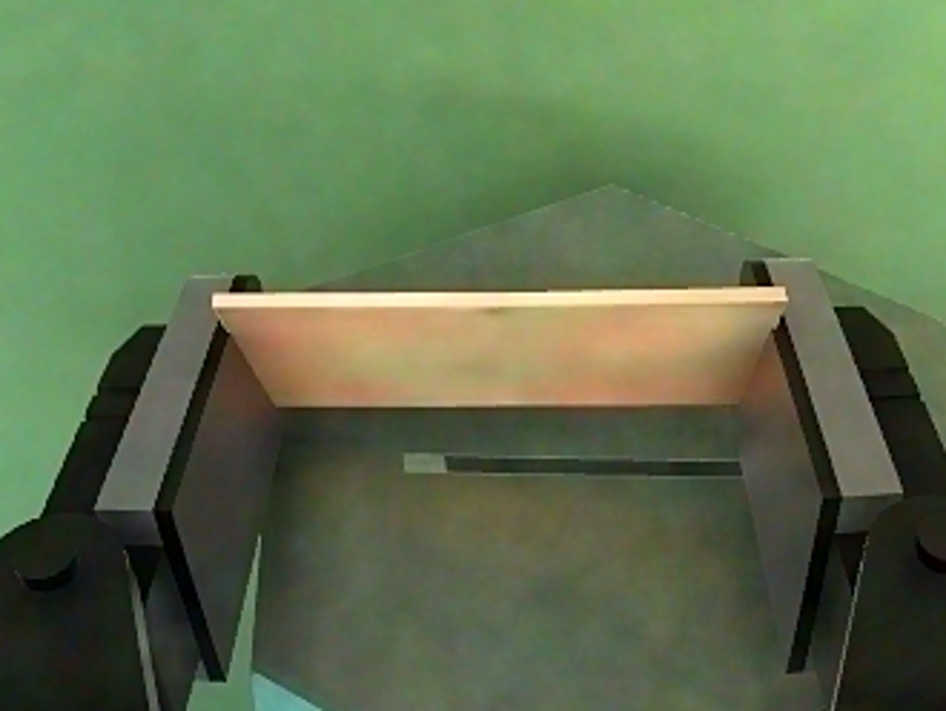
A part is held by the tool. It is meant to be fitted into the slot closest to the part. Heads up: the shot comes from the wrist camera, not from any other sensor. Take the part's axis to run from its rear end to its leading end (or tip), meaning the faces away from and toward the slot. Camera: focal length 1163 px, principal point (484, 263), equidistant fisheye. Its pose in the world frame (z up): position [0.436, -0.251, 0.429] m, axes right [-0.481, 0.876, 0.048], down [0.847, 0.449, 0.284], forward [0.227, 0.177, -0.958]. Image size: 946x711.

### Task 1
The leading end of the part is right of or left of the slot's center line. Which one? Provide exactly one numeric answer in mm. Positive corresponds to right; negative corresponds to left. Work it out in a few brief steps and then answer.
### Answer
Leading end at (503, 402), slot at (668, 467)
Gap along the axis ≈ 11.7 mm
Pushed straight in, it lands at (491, 468)
Its miss has a component of 170.8 px left
Scale that way ≈ 8.61 px/mm
Offset = 170.8 / 8.61 = 19.8 mm
So: -19.8
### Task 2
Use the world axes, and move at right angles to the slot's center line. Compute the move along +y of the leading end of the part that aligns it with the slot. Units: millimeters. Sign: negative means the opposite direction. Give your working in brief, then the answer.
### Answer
Move right ≈ 19.8 mm, along [-0.28, 0.93, 0.24]
Move farther from the camera ≈ 7.0 mm, along [-0.49, 0.08, -0.87]
y: 19.8 × 0.93 + 7.0 × 0.08 = 19.0 mm
So: +19.0
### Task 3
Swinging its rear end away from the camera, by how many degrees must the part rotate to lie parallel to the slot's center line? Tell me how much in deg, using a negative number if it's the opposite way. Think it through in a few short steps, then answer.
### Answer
Leading end at (503, 402)
20 mm back along its center line: (488, 325)
If it were straight, that would be at (528, 264)
The difference has a component of 57.0 px closer to the camera
At about 7.47 px/mm, that's 57.0 / 7.47 = 7.6 mm
Its rear end leans asin(7.6 / 20) = 22° that way, so its leading end points farther from the camera
So: +22
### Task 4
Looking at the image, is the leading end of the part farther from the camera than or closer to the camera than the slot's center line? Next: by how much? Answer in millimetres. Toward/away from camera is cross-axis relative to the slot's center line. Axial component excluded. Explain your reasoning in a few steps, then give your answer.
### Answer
Leading end at (503, 402), slot at (668, 467)
Gap along the axis ≈ 11.7 mm
Pushed straight in, it lands at (491, 468)
Its miss has a component of 46.9 px closer to the camera
Scale that way ≈ 6.69 px/mm
Offset = 46.9 / 6.69 = 7.0 mm
So: Closer, 7.0 mm
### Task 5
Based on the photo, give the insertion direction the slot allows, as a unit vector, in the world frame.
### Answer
[0.82, 0.36, -0.44]
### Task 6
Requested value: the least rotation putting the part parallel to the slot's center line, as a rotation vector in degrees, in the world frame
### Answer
[4, -21, -10]
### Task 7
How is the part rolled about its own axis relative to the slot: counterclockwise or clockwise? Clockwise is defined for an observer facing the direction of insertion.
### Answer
Clockwise
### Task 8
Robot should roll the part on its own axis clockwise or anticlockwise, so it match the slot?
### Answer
anticlockwise
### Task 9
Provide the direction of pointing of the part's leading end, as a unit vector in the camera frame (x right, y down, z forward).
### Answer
[0.08, 0.46, 0.89]
